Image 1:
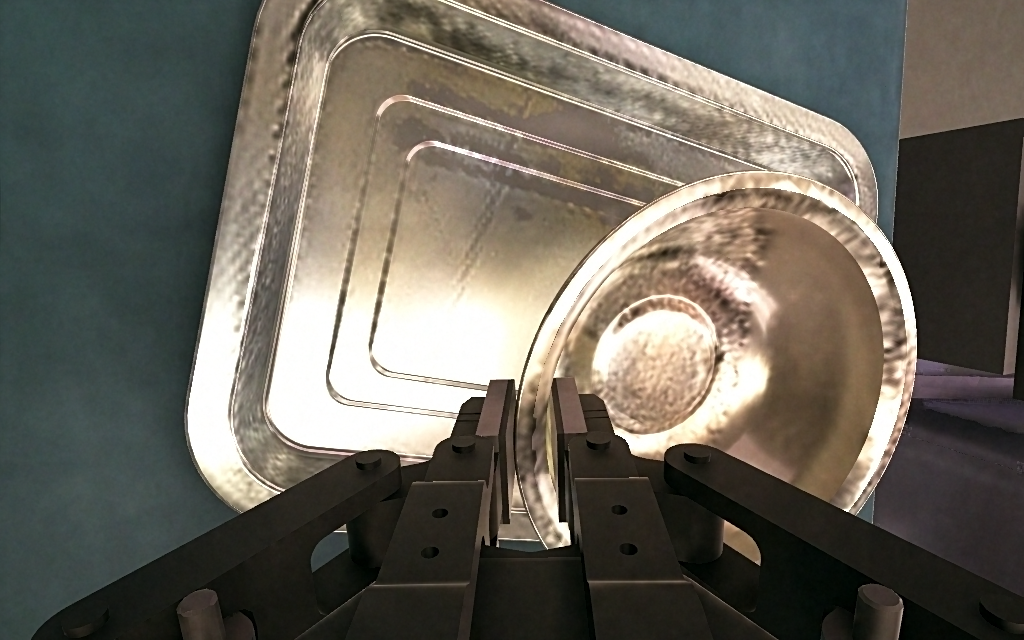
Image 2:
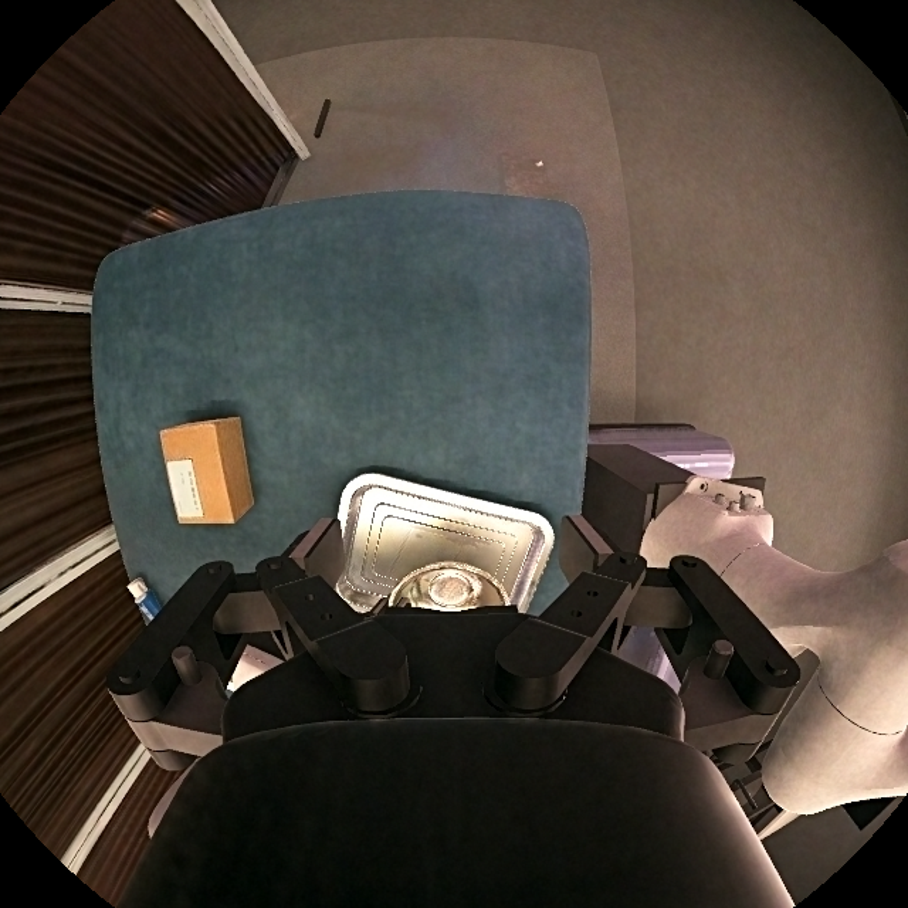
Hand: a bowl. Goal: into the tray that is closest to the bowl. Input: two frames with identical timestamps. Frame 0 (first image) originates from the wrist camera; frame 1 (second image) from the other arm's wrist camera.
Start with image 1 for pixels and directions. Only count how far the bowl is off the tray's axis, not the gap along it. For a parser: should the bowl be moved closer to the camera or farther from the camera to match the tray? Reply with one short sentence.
It should be moved closer to the camera.

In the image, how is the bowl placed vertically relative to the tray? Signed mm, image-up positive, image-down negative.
-16.7 mm

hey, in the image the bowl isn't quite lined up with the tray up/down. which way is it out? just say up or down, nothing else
down

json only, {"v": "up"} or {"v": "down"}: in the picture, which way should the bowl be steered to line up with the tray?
{"v": "up"}

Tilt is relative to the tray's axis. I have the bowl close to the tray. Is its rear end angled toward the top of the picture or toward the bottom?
Bottom

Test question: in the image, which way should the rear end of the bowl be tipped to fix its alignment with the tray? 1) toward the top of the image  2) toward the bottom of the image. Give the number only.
1

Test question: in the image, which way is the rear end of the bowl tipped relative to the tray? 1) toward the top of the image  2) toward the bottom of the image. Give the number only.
2
